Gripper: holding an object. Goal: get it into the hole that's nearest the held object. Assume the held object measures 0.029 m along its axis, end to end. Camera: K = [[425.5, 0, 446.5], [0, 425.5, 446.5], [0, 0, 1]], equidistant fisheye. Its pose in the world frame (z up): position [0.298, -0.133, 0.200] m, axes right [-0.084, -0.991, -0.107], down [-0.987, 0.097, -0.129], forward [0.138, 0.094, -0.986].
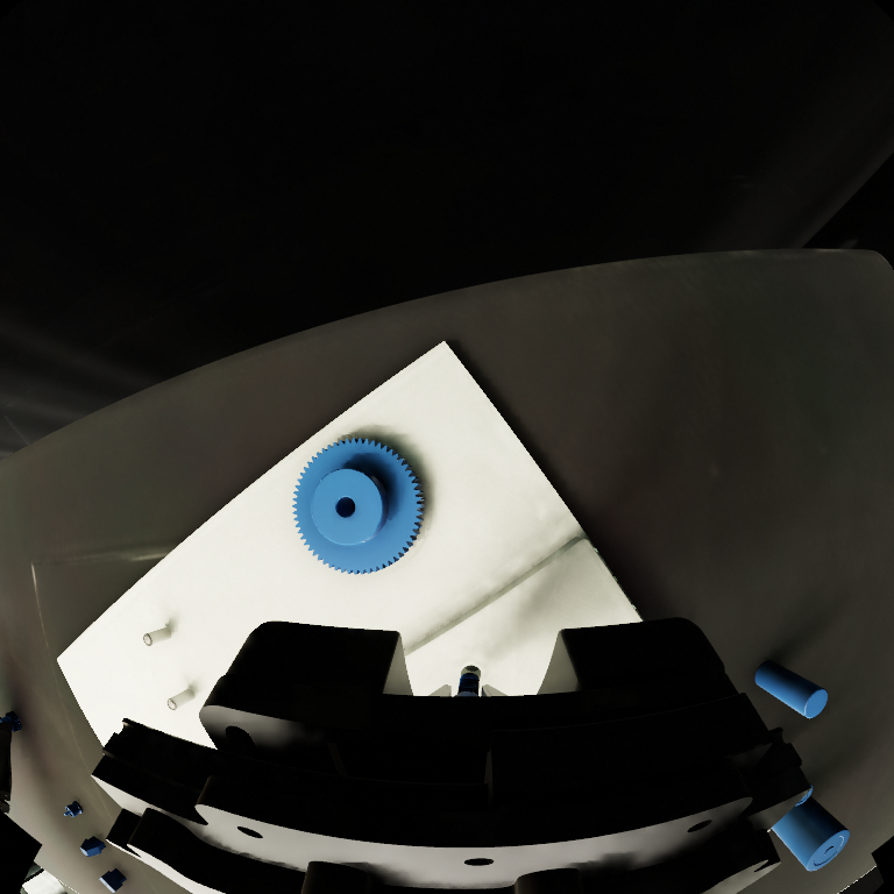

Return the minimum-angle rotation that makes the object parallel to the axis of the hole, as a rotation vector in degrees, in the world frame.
[0, 4, 0]

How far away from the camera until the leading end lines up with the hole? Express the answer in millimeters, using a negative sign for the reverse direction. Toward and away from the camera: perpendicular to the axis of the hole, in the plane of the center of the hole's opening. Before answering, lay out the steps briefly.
Leading end at (469, 680), hole at (471, 674)
Gap along the axis ≈ 12.1 mm
Pushed straight in, it lands at (471, 669)
Its miss has a component of 4.6 px closer to the camera
Scale that way ≈ 2.01 px/mm
Offset = 4.6 / 2.01 = 2.3 mm
So: 2.3

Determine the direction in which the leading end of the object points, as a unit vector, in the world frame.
[0.08, 0.00, -1.00]

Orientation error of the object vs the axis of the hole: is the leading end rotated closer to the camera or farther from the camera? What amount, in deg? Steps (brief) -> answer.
If it were straight, the object would be seen about 24° from end-on
It's seen about 28° from end-on
Its rear end leans 28 - 24 = 4° farther from the camera, so its leading end points closer to the camera
So: 4° closer

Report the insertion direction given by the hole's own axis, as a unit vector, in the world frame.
[0.00, 0.00, -1.00]
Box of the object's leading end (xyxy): [459, 672, 479, 688]
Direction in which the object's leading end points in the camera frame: [0.10, 0.05, 0.99]
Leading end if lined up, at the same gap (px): (469, 685)
